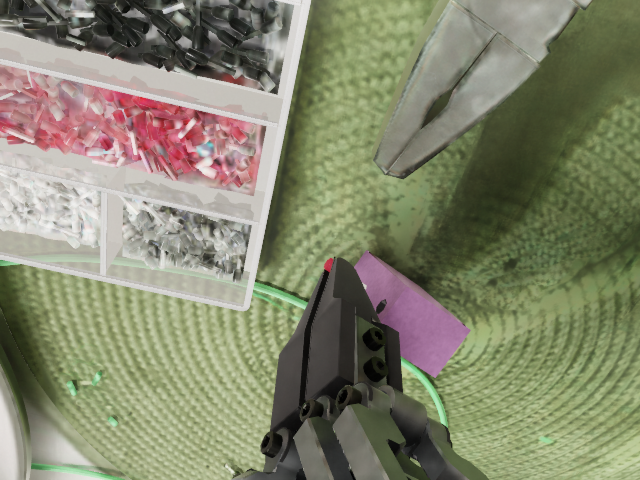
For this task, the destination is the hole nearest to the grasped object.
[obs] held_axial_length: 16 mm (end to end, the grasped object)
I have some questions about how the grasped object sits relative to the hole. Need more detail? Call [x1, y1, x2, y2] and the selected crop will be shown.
[310, 240, 410, 340]
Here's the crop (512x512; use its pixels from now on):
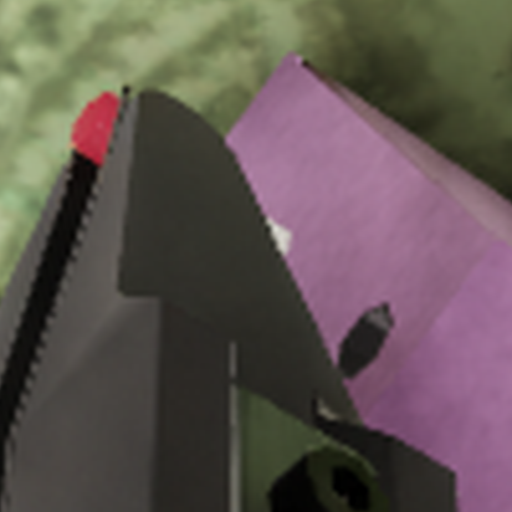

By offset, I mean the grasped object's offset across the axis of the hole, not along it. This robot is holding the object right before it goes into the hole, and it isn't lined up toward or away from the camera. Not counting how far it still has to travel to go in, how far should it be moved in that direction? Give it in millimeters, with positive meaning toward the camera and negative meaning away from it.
+4.2 mm

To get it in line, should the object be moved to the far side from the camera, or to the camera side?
To the camera side, 4.2 mm.
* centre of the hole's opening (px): [363, 341]
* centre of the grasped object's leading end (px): [279, 251]
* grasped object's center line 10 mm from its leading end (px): [156, 167]
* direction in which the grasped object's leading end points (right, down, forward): [0.78, 0.55, 0.29]
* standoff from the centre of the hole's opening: 6.3 mm
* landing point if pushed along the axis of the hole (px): [355, 302]
